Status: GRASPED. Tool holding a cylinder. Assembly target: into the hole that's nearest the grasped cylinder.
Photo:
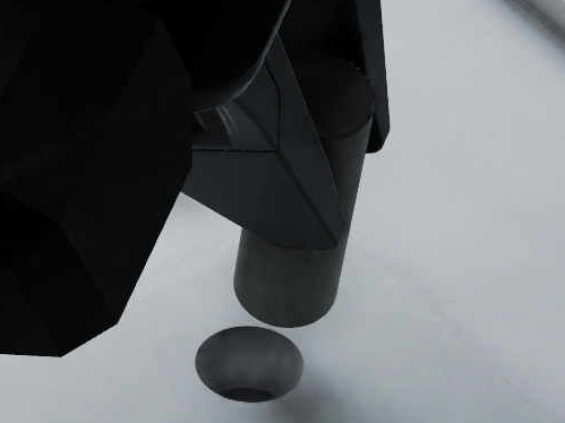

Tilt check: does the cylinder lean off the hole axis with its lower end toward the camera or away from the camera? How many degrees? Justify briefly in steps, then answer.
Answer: If it were straight, the cylinder would be seen about 47° from end-on
It's seen about 35° from end-on
Its tail end leans 47 - 35 = 12° toward the camera, so its lower end points away from the camera
=> 12 degrees away
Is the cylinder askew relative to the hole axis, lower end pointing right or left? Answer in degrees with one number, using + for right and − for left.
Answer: -4
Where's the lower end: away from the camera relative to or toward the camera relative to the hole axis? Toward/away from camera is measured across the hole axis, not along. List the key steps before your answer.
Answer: Lower end at (284, 286), hole at (249, 363)
Gap along the axis ≈ 12.2 mm
Pushed straight in, it lands at (281, 343)
Its miss has a component of 22.4 px away from the camera
Scale that way ≈ 4.45 px/mm
Offset = 22.4 / 4.45 = 5.0 mm
=> away
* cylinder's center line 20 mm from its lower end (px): (298, 211)
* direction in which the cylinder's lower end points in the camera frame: [-0.05, 0.57, 0.82]
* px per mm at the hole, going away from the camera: 4.5
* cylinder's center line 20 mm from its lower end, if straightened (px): (291, 190)
